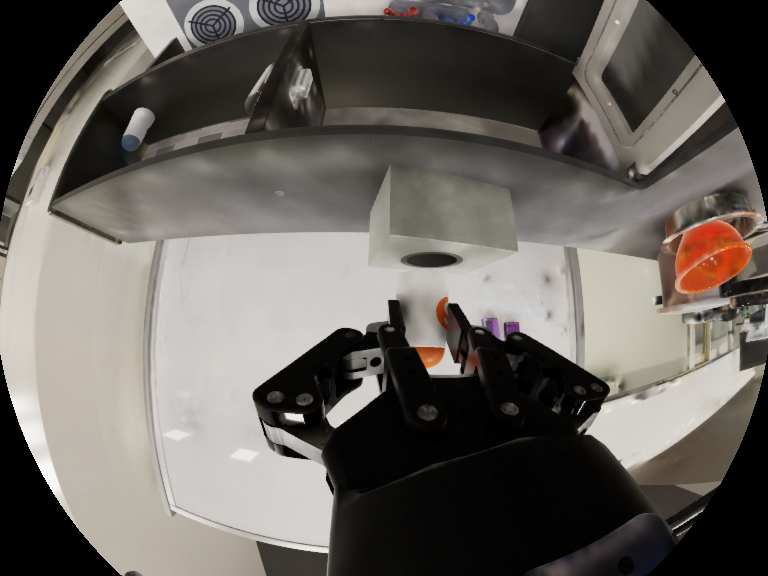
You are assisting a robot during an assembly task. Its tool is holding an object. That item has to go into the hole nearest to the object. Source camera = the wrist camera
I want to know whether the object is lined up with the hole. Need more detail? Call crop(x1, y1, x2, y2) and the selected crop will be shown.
crop(320, 210, 540, 430)
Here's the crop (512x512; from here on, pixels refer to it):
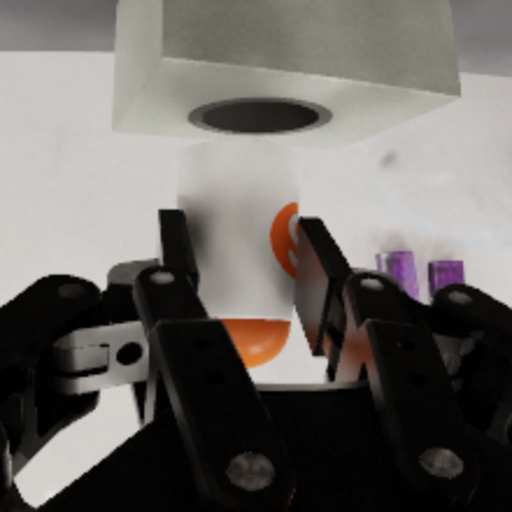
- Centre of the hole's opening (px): (260, 118)
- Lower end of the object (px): (237, 160)
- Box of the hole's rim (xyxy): [200, 101, 319, 132]
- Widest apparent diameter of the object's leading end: 130 px
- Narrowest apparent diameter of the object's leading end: 38 px
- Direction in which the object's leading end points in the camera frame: [0.04, -0.97, 0.25]
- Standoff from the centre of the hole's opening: 17.3 mm
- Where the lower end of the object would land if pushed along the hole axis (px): (237, 100)
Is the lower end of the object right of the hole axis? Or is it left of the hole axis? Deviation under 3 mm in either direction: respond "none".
Left
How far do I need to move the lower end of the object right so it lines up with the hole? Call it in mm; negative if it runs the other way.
+6.7
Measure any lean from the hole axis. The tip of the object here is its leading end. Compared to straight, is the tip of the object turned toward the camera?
No
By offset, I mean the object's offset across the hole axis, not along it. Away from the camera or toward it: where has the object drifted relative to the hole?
Toward it
